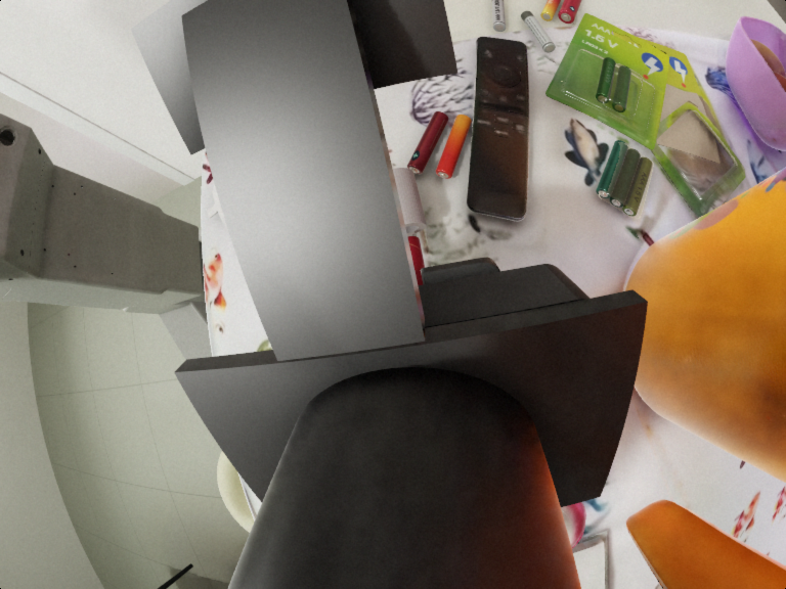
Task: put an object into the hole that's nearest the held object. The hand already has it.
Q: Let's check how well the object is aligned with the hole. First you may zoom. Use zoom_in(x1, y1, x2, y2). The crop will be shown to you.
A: zoom_in(370, 190, 480, 300)
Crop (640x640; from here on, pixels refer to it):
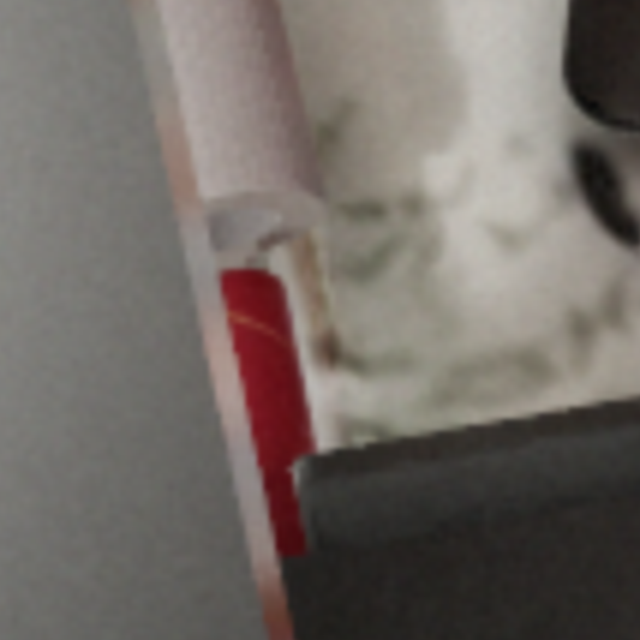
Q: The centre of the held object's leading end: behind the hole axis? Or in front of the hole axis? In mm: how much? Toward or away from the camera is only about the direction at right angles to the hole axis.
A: 0 mm
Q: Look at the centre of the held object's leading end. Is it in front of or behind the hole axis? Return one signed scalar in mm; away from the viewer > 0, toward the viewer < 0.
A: 0
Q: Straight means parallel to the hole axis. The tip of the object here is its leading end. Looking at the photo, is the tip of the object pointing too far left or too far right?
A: It's pointing too far right.
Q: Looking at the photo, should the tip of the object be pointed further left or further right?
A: It should be pointed further left.
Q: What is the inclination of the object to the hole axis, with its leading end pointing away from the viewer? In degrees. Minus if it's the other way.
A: 7
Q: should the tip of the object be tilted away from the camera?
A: no
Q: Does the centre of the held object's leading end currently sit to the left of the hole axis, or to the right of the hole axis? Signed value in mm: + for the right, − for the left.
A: 0
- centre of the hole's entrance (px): (217, 232)
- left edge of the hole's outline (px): (153, 246)
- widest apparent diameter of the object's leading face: 110 px
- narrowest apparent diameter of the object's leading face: 43 px
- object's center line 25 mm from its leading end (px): (276, 546)
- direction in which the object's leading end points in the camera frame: [-0.15, -0.96, 0.24]
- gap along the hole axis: 5 mm
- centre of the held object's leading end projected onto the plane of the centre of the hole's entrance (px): (216, 230)
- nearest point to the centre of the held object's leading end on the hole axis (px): (228, 279)
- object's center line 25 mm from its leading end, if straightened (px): (287, 551)
